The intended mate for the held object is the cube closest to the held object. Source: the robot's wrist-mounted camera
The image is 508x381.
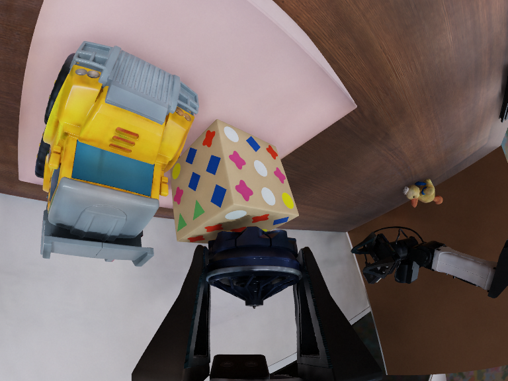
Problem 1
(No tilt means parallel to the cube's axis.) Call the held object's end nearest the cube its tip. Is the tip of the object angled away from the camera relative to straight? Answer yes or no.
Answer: yes
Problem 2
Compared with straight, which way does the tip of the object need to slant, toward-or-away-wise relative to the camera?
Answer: Toward the camera
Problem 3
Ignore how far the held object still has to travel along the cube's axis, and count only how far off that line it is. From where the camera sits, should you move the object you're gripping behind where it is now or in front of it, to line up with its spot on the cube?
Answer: Behind
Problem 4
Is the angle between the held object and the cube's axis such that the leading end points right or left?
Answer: Right
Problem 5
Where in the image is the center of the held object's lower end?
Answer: (252, 241)
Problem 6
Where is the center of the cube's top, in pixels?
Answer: (238, 230)
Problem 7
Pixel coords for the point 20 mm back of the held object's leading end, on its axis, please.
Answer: (252, 275)
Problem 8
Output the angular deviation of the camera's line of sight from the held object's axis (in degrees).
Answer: 70
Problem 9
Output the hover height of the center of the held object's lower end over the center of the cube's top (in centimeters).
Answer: 1.0
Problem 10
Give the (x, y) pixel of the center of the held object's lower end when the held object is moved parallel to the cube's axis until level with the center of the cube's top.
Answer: (248, 224)
